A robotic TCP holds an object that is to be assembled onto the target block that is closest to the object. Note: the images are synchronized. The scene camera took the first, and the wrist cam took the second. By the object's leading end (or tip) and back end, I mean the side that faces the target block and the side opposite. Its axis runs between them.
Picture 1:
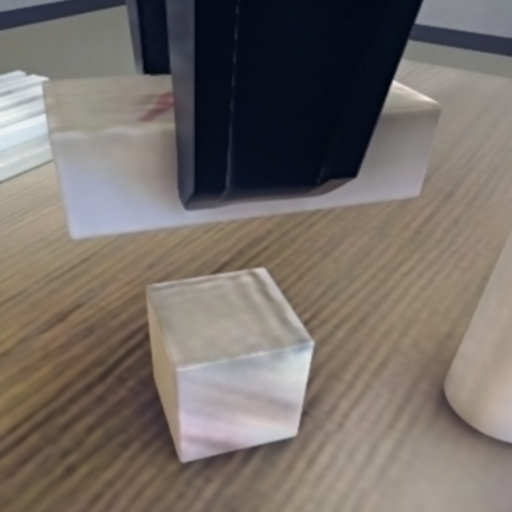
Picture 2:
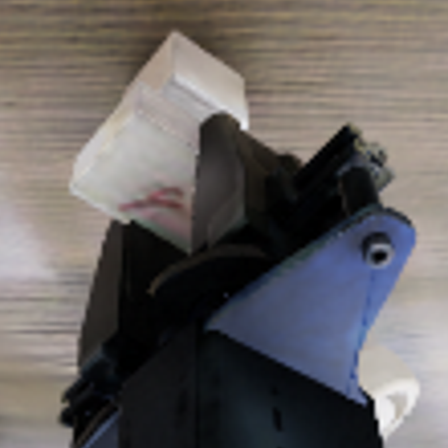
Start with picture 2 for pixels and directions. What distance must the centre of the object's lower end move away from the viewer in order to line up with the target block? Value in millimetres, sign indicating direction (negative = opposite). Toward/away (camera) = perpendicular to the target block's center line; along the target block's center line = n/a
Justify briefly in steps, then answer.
Picture 2: leading end at (199, 178), target block at (182, 133)
Picture 1: leading end at (233, 183), target block at (225, 311)
Let g be the gap along the axis, d the offset away from picture 2's camera, and s the offset to the right in picture 2
s ≈ 4.7 mm
In picture 2 it looks 11.9 mm out along the axis: 0.54 g + 0.84 d - 0.02 s = 11.9
In picture 1 it looks 23.0 mm out along the axis: 0.8 g - 0.35 d + 0.5 s = 23.0
Solving: g = 25.0 mm, d = -1.8 mm
So: 1.8
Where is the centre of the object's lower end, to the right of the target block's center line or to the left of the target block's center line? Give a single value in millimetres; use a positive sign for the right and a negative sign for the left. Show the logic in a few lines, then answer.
Leading end at (199, 178), target block at (182, 133)
Gap along the axis ≈ 25.1 mm
Pushed straight on, it lands at (198, 127)
Its miss has a component of 16.2 px to the right
Scale that way ≈ 3.42 px/mm
Offset = 16.2 / 3.42 = 4.7 mm
So: 4.7
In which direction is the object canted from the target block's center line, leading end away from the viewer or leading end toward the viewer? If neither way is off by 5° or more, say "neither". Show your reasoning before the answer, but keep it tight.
If it were straight, the object would be seen about 37° from end-on
It's seen about 35° from end-on
Its back end leans 37 - 35 = 2° toward the viewer, so its leading end points away from the viewer
So: neither
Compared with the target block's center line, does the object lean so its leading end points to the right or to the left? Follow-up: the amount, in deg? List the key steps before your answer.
Leading end at (199, 178)
10 mm back along its center line: (200, 201)
If it were straight, that would be at (199, 202)
The difference has a component of 0.6 px to the right
At about 3.96 px/mm, that's 0.6 / 3.96 = 0.2 mm
Its back end leans asin(0.2 / 10) = 1° that way, so its leading end points to the left
So: 1° left
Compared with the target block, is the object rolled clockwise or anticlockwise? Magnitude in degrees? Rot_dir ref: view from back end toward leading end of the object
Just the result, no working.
1° clockwise
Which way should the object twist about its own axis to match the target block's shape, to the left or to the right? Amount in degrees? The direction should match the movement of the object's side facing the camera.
1° left
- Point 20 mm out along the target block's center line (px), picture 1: (226, 222)
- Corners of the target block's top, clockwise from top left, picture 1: (143, 283), (265, 264), (316, 342), (172, 370)
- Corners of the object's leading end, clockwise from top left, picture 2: (139, 79), (318, 197), (249, 261), (75, 157)
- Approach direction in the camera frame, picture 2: [0.01, -0.51, 0.86]
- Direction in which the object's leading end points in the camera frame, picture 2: [-0.01, -0.49, 0.87]
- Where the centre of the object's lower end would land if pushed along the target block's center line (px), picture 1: (230, 296)
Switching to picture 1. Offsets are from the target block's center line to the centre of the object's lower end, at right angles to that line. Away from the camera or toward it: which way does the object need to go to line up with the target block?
toward
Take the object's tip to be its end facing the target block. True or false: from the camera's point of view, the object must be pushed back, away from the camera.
False
